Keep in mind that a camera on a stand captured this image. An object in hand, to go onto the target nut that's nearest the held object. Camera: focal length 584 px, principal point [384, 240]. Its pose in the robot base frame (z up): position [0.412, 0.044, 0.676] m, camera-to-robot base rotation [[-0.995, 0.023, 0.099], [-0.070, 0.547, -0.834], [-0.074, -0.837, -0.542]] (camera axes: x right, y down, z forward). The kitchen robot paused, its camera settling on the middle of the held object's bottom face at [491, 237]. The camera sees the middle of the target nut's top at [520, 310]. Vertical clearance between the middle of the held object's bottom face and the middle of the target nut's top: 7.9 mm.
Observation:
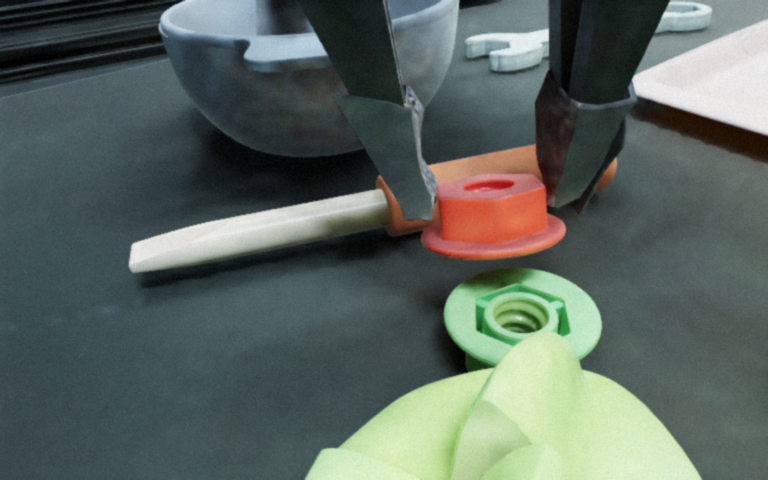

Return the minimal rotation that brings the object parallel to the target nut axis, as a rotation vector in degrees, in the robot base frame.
[-15, -4, 0]
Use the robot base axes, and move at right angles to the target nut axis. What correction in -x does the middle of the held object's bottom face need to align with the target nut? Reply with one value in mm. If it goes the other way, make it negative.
5.1
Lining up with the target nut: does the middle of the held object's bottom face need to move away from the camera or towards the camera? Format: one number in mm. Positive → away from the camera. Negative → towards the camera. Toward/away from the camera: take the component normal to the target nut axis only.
-17.6
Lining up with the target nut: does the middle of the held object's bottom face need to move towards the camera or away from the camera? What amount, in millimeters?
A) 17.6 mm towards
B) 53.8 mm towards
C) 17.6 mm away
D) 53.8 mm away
A
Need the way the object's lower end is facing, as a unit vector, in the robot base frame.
[-0.07, 0.27, -0.96]
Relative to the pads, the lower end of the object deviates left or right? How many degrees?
0°
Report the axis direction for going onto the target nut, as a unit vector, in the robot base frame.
[0.00, 0.00, -1.00]
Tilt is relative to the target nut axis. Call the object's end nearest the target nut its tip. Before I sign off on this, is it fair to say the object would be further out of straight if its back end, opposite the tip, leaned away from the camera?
Yes
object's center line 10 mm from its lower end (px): [489, 197]
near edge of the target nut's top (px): [520, 366]
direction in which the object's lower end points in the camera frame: [0.12, 0.95, 0.29]
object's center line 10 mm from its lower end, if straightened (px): [493, 201]
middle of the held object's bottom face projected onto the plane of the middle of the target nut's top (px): [491, 263]
